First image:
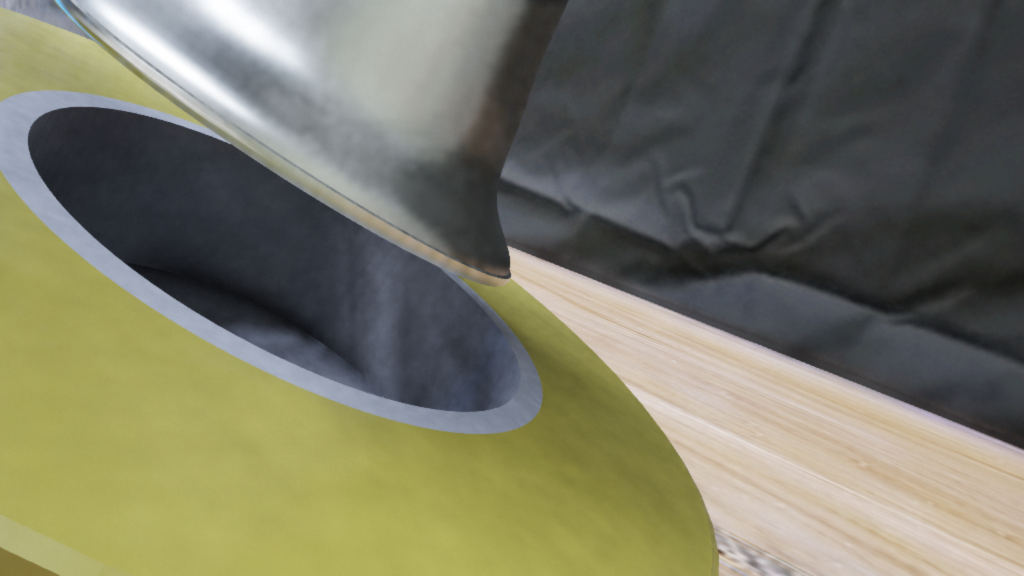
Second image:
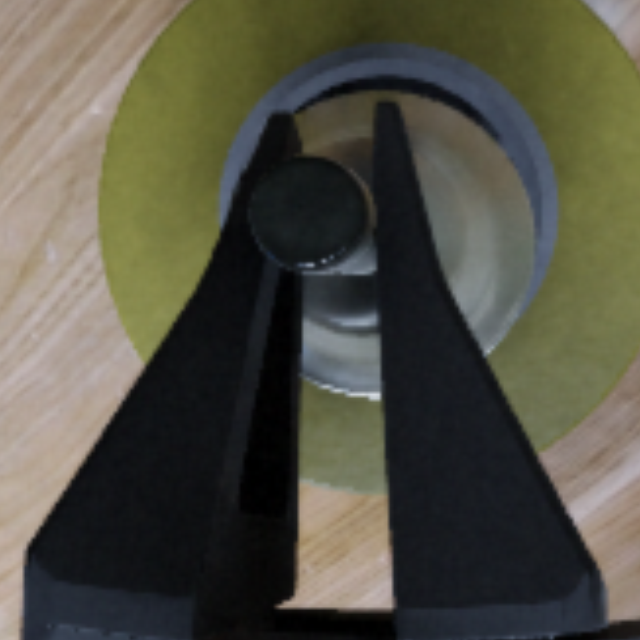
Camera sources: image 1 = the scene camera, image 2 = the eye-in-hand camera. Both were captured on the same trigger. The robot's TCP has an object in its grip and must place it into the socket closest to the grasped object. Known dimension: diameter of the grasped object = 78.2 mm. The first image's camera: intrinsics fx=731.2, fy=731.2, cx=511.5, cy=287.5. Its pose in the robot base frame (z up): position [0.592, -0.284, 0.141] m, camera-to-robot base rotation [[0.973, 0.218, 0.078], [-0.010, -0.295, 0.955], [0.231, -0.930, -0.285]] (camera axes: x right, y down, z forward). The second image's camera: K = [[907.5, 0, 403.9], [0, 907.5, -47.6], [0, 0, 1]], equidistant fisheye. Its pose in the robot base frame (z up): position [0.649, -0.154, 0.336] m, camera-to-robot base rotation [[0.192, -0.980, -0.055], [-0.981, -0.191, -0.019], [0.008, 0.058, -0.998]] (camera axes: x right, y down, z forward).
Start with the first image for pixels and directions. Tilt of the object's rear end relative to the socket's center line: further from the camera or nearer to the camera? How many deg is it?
5° further
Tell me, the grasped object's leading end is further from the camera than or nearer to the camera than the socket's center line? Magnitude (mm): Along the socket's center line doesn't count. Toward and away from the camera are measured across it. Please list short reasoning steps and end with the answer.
Leading end at (304, 146), socket at (310, 248)
Gap along the axis ≈ 13.6 mm
Pushed straight in, it lands at (264, 217)
Its miss has a component of 4.7 px further from the camera
Scale that way ≈ 1.83 px/mm
Offset = 4.7 / 1.83 = 2.6 mm
Answer: 2.6 mm further
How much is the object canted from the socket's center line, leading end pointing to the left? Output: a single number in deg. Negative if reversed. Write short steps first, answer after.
Leading end at (304, 146)
20 mm back along its center line: (374, 39)
If it were straight, that would be at (368, 35)
The difference has a component of 7.3 px to the right
At about 6.81 px/mm, that's 7.3 / 6.81 = 1.1 mm
Its rear end leans asin(1.1 / 20) = 3° that way, so its leading end points to the left
Answer: 3
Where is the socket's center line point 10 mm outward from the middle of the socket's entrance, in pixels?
(341, 196)
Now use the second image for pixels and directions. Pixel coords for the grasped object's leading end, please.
(378, 243)
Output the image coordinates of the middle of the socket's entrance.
(389, 209)
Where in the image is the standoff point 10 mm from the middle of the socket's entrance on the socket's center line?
(389, 209)
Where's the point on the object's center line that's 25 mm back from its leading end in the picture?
(370, 240)
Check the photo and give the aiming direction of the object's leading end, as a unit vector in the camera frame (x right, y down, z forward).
[0.04, 0.34, 0.94]
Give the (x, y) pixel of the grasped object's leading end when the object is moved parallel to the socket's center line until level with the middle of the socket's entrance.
(377, 241)
